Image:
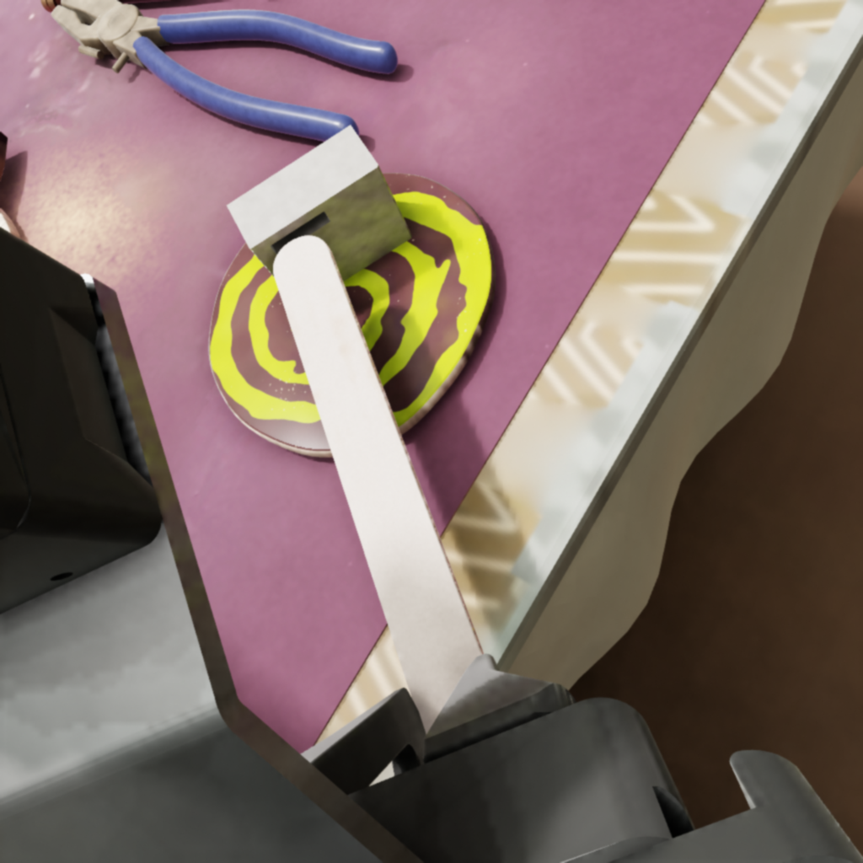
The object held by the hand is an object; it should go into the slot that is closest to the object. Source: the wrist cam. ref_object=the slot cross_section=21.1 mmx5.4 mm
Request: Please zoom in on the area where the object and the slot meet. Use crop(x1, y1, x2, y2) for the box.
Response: crop(170, 170, 430, 430)
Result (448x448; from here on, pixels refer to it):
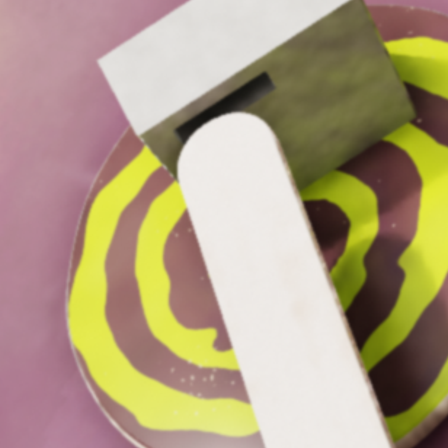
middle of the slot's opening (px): (224, 109)
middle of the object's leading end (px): (216, 125)
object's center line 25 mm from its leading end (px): (252, 227)
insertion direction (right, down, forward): [-0.46, -0.78, 0.42]
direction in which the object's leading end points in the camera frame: [-0.34, -0.84, 0.42]
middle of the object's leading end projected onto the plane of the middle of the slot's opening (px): (207, 110)
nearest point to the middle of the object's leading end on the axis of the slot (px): (233, 124)

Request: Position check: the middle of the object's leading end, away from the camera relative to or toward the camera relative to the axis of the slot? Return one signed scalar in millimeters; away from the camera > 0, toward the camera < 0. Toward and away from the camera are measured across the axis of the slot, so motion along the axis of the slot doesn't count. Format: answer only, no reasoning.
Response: -2

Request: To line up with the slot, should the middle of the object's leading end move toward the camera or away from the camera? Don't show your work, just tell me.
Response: away

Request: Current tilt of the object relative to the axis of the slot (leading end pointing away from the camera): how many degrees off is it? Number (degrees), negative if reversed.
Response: 0

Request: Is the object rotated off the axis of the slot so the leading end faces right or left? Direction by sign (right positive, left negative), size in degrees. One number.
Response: 8

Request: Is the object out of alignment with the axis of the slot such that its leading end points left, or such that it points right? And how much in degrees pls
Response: 8° right

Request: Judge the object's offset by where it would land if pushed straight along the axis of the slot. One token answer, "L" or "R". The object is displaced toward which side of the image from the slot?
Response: L

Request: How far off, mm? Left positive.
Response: 3 mm
